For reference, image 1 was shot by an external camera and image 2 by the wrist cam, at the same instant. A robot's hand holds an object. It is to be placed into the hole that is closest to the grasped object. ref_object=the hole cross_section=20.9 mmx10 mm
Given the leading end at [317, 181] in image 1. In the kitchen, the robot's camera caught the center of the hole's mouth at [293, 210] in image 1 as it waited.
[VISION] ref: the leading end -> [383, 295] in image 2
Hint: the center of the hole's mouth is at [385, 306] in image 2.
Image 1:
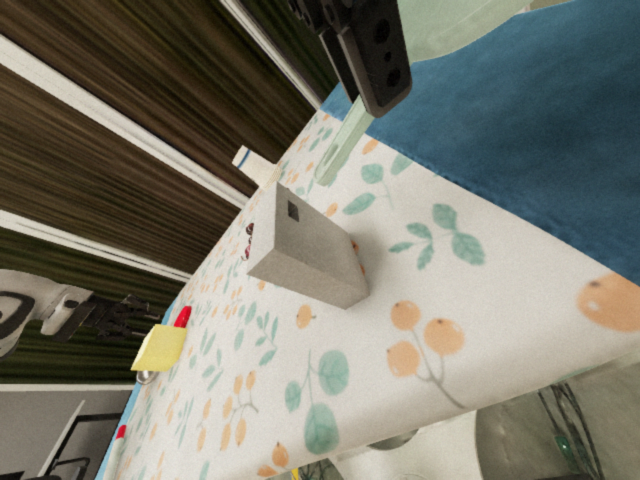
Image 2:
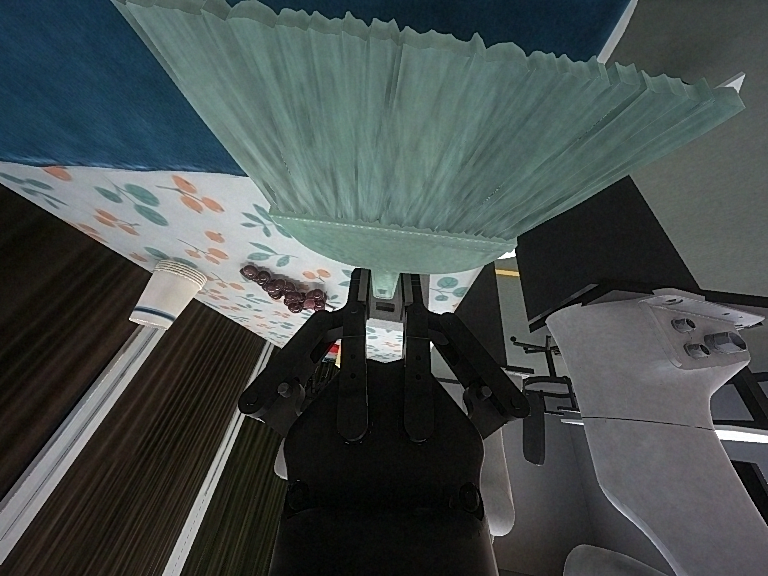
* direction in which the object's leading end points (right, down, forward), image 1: [-0.54, 0.65, 0.53]
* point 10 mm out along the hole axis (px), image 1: [302, 202]
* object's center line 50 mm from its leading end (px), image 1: [365, 109]
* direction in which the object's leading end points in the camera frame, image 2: [-0.05, 0.29, 0.95]
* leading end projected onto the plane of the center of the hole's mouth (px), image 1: [292, 207]
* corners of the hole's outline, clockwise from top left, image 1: [287, 199], [297, 206], [299, 222], [288, 215]
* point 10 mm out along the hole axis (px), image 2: [386, 303]
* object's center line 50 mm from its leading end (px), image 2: [386, 278]
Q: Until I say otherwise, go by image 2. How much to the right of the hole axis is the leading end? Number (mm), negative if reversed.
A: -4.1
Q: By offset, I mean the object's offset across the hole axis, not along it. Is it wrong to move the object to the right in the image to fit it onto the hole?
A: No
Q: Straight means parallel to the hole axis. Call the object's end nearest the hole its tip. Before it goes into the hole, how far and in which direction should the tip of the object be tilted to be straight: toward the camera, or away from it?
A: 11° toward the camera
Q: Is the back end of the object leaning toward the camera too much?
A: Yes
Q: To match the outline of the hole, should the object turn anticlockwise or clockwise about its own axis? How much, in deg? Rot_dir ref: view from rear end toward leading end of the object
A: clockwise, 2 degrees
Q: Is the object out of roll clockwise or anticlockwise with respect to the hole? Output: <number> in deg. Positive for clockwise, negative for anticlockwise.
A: -2
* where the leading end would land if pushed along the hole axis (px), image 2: [381, 306]
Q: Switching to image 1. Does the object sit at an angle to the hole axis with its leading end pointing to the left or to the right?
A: right
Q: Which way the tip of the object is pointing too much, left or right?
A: It points too much to the right.
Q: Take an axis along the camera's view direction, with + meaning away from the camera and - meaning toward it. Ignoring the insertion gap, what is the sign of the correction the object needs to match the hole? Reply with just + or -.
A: -
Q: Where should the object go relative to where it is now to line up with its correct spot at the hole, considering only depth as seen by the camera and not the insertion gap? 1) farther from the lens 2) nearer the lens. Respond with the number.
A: 2
